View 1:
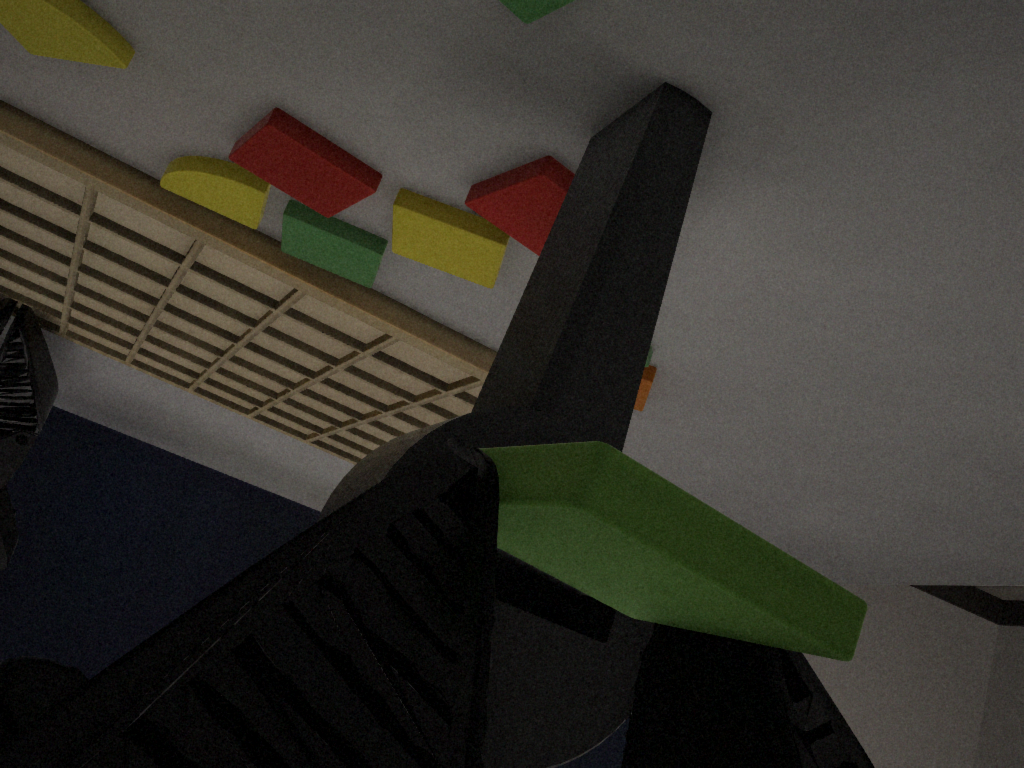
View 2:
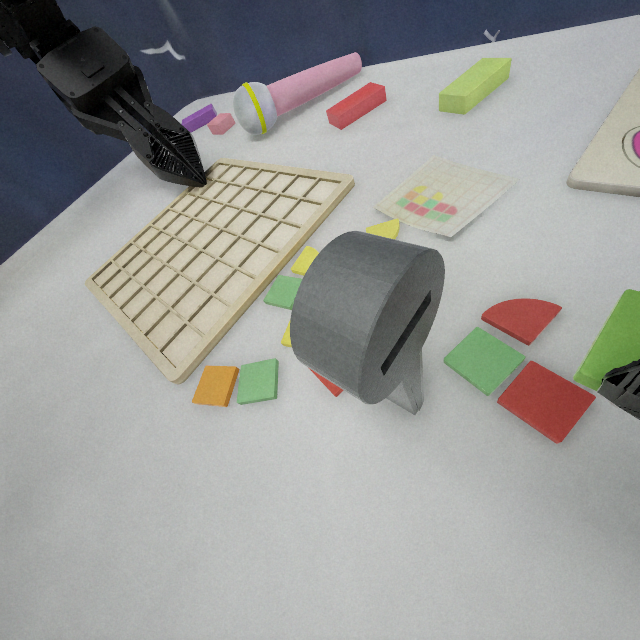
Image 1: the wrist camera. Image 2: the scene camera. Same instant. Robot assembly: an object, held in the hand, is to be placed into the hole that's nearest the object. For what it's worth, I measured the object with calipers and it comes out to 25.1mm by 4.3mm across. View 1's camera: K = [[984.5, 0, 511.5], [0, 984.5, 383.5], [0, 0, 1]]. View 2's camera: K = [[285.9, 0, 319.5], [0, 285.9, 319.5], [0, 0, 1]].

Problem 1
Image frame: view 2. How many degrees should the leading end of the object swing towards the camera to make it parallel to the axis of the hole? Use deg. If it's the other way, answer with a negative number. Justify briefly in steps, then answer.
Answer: If it were straight, the object would be seen about 98° from end-on
It's seen about 94° from end-on
Its back end leans 98 - 94 = 4° towards the camera, so its leading end points away from the camera
Final answer: 4

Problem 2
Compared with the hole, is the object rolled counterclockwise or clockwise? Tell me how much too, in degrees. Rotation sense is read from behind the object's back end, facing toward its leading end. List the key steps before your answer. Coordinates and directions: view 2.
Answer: Across its leading end, its midline runs from (574, 376) to (622, 293)
Matched to the hole, that would run from (573, 377) to (623, 291)
So it's rolled about 3° clockwise
Final answer: 3° clockwise

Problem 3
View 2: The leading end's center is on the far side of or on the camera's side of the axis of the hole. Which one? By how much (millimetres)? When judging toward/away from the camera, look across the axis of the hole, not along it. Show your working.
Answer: View 2: leading end at (599, 332), hole at (407, 332)
View 1: leading end at (534, 539), hole at (526, 585)
Let g be the gap along the axis, d the offset away from view 2's camera, and s the offset downward in view 2
s ≈ -15.5 mm
In view 2 it looks 36.4 mm out along the axis: 0.96 g + 0.29 d + 0.03 s = 36.4
In view 1 it looks -3.9 mm across the axis (down is positive): -0.97 d - 0.24 s = -3.9
Solving: g = 36.0 mm, d = 7.9 mm
Final answer: 7.9 mm to the far side

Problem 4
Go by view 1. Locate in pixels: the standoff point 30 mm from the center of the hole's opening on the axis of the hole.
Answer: (659, 595)

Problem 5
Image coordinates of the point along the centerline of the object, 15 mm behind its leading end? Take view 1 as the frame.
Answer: (639, 549)

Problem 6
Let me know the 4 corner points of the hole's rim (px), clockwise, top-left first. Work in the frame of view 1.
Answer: (441, 522), (620, 599), (606, 644), (423, 569)

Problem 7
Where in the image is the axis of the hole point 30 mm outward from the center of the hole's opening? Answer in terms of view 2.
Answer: (535, 386)

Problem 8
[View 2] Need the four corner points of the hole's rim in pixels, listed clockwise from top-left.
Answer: (430, 289), (431, 301), (383, 376), (380, 367)

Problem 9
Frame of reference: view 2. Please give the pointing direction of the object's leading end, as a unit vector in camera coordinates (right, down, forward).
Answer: [-0.68, -0.43, 0.59]

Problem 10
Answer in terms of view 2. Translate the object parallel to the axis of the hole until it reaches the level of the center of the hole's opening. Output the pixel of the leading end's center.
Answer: (437, 282)

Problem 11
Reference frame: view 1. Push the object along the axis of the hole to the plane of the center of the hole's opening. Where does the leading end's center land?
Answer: (399, 541)

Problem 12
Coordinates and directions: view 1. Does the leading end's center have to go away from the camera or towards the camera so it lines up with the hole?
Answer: Away

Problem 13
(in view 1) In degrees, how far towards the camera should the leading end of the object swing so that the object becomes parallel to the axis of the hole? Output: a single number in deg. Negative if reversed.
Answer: -5

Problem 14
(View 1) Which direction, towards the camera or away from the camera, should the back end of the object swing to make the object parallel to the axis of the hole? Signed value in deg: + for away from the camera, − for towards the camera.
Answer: -5
